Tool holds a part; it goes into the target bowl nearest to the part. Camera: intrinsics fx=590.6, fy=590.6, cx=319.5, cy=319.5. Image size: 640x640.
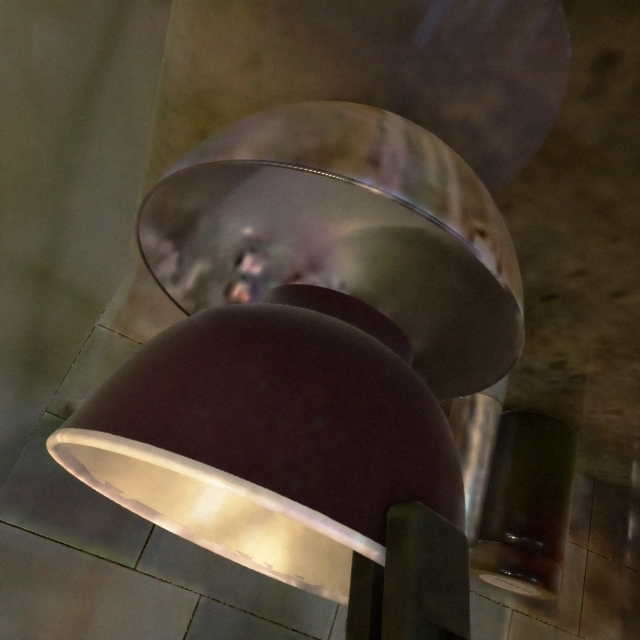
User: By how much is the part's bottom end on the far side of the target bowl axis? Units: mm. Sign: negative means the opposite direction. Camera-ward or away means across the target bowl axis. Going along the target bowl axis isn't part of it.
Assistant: +6.8
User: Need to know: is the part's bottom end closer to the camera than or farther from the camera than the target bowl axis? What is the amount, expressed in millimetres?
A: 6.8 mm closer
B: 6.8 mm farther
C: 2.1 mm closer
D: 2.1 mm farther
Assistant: B
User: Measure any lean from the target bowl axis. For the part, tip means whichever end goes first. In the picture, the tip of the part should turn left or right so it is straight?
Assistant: left
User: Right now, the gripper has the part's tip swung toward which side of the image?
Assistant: Right
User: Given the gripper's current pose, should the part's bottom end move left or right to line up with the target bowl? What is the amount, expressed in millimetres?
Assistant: left, 7.1 mm
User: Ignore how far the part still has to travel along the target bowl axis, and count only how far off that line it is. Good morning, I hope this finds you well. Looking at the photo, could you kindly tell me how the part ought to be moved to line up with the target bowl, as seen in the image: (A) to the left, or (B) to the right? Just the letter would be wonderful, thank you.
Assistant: A
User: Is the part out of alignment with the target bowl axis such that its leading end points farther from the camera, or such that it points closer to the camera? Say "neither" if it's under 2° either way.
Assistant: neither
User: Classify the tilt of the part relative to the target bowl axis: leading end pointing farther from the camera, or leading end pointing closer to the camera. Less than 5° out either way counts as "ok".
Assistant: ok
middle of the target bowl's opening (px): (319, 310)
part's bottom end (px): (334, 335)
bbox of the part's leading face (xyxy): [260, 283, 412, 378]
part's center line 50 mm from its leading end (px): (272, 481)
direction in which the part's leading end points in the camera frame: [0.35, -0.80, 0.48]
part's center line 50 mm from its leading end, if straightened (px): (281, 485)
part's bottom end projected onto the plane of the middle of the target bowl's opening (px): (337, 327)
